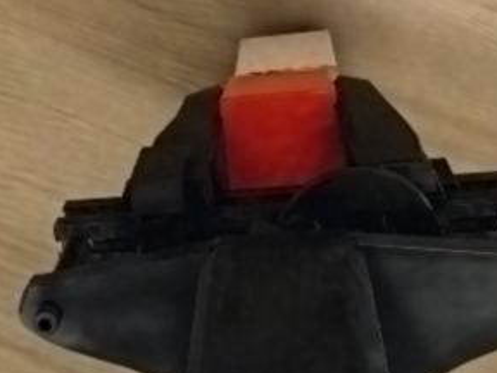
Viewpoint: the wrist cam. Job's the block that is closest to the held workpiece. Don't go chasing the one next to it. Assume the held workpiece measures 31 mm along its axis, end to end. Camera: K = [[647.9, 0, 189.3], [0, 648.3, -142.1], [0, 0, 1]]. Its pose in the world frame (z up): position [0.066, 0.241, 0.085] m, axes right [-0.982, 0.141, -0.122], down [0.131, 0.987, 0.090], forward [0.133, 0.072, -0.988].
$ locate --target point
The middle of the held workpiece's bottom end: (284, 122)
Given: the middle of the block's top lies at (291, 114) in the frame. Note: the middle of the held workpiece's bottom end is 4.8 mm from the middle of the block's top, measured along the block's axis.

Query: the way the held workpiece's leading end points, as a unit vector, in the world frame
[0.00, 0.24, -0.97]
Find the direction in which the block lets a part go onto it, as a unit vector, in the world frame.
[0.00, 0.00, -1.00]
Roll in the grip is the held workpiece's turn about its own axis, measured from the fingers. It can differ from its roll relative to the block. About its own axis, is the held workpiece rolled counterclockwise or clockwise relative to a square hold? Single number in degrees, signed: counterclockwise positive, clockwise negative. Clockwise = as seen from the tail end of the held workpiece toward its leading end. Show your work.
Across its leading end, its midline runs from (234, 126) to (335, 118)
Square in the fingers, that would run from (234, 126) to (335, 118)
So it's rolled about 0°
Answer: 0
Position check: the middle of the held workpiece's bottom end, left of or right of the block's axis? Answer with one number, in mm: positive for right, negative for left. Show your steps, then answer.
Leading end at (284, 122), block at (291, 114)
Gap along the axis ≈ 4.8 mm
Pushed straight on, it lands at (284, 114)
Its miss has a component of 7.5 px left
Scale that way ≈ 3.36 px/mm
Offset = 7.5 / 3.36 = 2.2 mm
Answer: -2.2
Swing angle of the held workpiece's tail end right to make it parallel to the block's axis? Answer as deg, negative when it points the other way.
1
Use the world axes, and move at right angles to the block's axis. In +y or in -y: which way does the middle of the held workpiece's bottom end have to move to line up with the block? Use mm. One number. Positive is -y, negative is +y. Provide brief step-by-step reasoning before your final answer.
Move right ≈ 2.2 mm, along [-1.00, 0.08, 0.00]
Move away from the camera ≈ 0.0 mm, along [0.08, 1.00, 0.00]
y: 2.2 × 0.08 + 0.0 × 1.0 = 0.2 mm
Answer: -0.2
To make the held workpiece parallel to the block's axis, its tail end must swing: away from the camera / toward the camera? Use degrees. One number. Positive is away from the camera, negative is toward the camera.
14
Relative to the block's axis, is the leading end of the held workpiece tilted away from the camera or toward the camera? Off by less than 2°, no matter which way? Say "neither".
Away
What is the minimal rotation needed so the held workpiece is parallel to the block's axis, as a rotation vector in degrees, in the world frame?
[-14, 0, 0]
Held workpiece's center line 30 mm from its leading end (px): (283, 152)
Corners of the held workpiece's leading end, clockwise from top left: (228, 76), (328, 68), (342, 171), (240, 177)
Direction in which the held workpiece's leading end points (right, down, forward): [0.15, 0.15, 0.98]
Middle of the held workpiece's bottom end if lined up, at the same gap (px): (292, 122)
